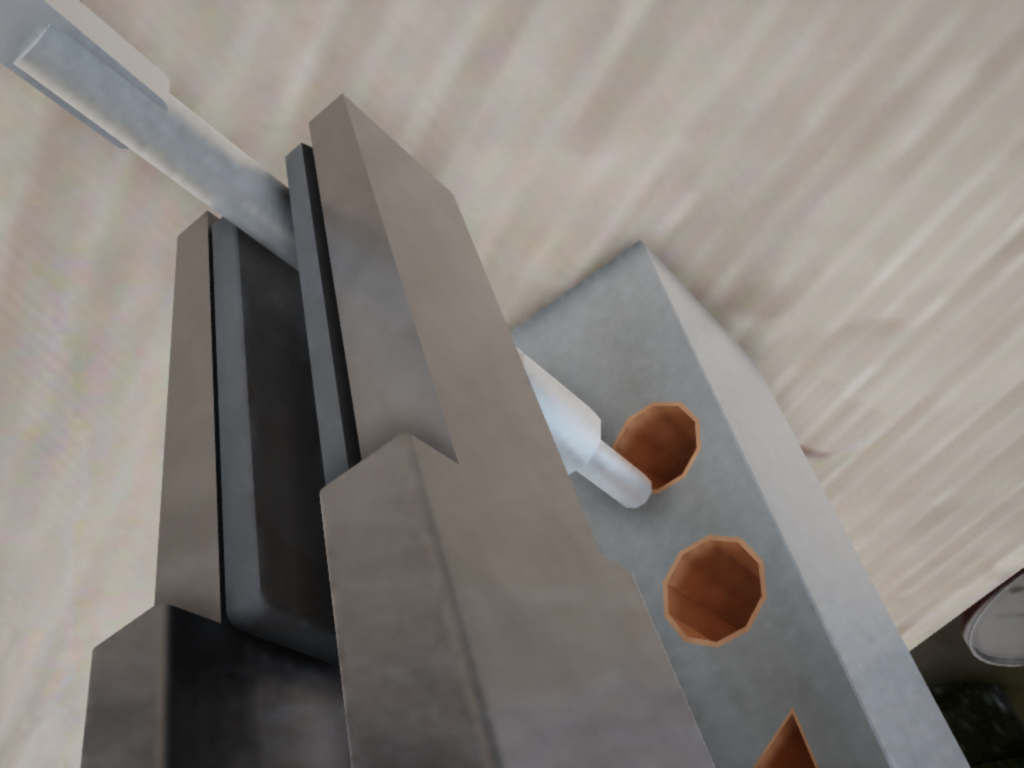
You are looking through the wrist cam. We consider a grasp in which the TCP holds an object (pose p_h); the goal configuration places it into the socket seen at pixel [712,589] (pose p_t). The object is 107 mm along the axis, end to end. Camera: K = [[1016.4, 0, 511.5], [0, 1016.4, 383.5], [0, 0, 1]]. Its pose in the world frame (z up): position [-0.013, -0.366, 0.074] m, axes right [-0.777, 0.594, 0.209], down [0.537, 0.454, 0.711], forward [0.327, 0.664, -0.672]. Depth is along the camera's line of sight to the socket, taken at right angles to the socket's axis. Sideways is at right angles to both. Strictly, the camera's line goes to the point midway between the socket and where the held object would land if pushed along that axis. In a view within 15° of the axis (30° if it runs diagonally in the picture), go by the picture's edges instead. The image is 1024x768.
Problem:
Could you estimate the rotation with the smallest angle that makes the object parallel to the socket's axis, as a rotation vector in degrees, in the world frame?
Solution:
[-1, 0, 0]

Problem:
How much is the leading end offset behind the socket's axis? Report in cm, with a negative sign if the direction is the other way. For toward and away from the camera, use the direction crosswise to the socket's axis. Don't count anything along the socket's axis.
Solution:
1.29

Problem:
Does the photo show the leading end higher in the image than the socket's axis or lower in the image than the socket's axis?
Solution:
Higher

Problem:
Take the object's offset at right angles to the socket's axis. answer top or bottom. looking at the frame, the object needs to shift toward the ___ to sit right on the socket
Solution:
bottom

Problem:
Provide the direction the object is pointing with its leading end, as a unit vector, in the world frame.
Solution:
[0.00, 1.00, 0.01]

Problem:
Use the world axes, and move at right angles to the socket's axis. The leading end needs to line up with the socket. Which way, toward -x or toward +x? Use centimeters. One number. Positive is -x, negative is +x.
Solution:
0.24

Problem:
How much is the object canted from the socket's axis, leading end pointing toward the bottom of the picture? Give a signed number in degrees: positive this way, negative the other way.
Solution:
0.5

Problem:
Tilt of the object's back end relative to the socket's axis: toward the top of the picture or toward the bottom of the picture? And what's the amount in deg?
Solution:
Up, 0.5°

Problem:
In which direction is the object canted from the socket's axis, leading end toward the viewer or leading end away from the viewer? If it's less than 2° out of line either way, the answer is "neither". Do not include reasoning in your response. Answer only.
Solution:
neither

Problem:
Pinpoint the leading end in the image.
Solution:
(635, 491)

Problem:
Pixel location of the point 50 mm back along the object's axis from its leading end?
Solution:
(362, 281)

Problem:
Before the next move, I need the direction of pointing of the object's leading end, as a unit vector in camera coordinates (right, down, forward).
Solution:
[0.59, 0.46, 0.66]

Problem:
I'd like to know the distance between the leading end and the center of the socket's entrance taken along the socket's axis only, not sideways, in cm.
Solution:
0.68 cm

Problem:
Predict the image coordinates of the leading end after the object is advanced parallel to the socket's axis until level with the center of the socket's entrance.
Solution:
(662, 511)

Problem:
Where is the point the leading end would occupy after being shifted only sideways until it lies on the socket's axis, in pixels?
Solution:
(685, 570)
